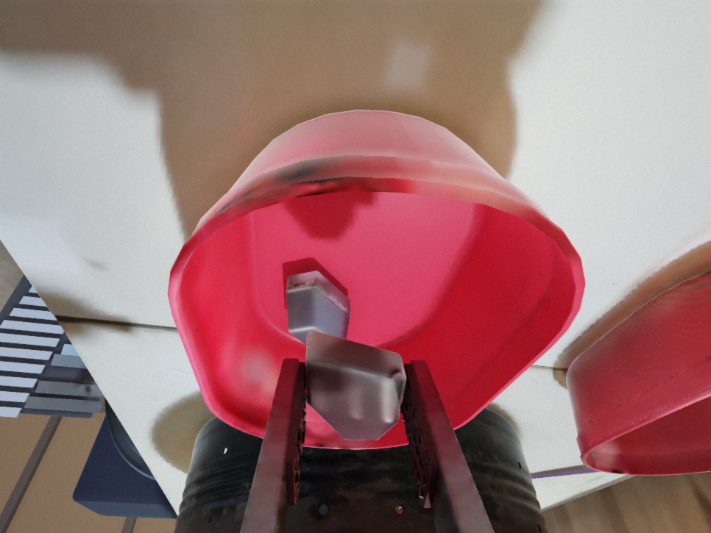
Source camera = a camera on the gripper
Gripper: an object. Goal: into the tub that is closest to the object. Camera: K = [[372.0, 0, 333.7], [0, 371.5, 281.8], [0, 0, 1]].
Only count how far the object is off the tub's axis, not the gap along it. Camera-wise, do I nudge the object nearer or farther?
farther

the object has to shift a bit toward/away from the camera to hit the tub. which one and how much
away, 22.9 mm

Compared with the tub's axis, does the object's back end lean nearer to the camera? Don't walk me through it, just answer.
yes

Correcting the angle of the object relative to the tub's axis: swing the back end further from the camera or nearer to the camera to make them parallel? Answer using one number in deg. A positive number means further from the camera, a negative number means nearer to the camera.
11

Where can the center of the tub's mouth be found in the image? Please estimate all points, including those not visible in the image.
(353, 378)

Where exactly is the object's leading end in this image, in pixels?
(353, 377)

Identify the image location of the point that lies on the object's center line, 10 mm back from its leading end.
(354, 401)

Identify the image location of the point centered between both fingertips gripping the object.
(353, 380)

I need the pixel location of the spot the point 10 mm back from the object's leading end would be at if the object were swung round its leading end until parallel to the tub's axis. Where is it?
(354, 404)

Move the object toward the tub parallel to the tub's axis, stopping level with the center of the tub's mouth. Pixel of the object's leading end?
(352, 350)
